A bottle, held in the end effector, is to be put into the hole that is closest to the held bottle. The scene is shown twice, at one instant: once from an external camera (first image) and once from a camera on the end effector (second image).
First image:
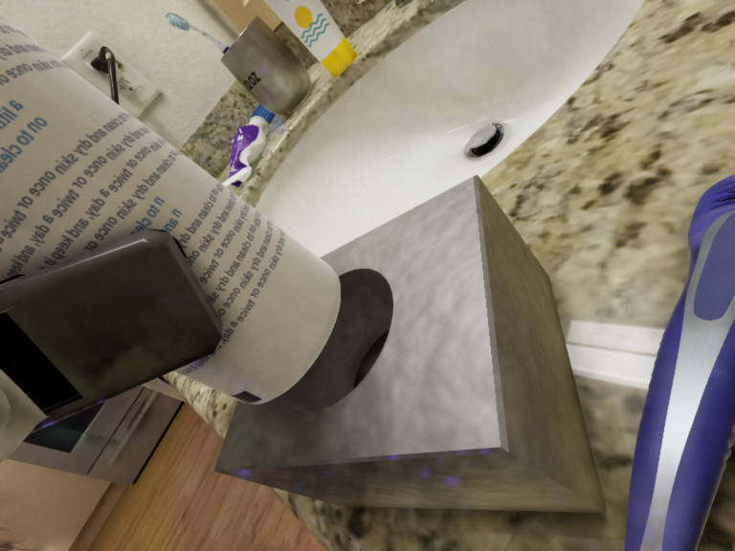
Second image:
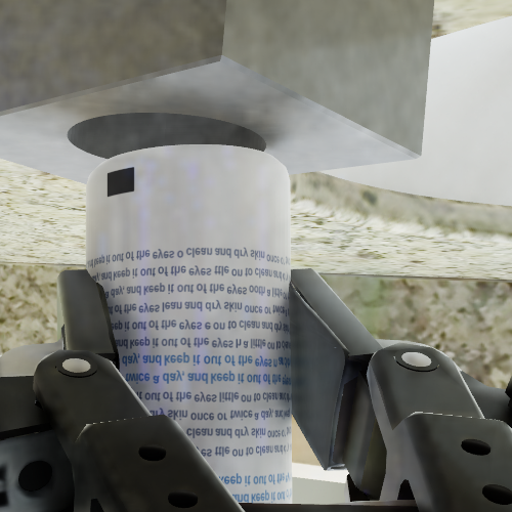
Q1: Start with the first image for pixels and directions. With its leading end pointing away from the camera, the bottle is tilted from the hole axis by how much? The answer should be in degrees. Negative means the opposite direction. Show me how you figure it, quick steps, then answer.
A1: If it were straight, the bottle would be seen about 61° from end-on
It's seen about 66° from end-on
Its rear end leans 66 - 61 = 5° away from the camera, so its leading end points toward the camera
Final answer: -5
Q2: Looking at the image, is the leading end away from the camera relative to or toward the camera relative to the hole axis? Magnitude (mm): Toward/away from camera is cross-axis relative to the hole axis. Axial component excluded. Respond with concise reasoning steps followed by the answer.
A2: The first image: leading end at (295, 334), hole at (331, 333)
The second image: leading end at (186, 166), hole at (165, 143)
Let g be the gap along the axis, d the offset away from the first image's camera, and s the offset downward in the first image
s ≈ 4.9 mm
In the first image it looks 7.5 mm out along the axis: 0.83 g + 0.56 d - 0.02 s = 7.5
In the second image it looks 4.3 mm across the axis (right is positive): 0.99 d - 0.14 s = 4.3
Solving: g = 5.8 mm, d = 5.0 mm
Final answer: Away, 5.0 mm
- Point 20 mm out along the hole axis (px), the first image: (267, 292)
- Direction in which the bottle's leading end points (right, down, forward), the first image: [0.69, 0.55, 0.47]
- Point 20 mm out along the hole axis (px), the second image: (155, 245)
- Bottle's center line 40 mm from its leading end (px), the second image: (186, 379)
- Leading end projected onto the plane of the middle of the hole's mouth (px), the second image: (188, 136)
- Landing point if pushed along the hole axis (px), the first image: (311, 344)
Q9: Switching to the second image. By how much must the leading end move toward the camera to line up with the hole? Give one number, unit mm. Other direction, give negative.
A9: -5.5
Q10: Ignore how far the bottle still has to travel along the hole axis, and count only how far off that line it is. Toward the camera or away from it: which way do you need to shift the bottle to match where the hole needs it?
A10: Away
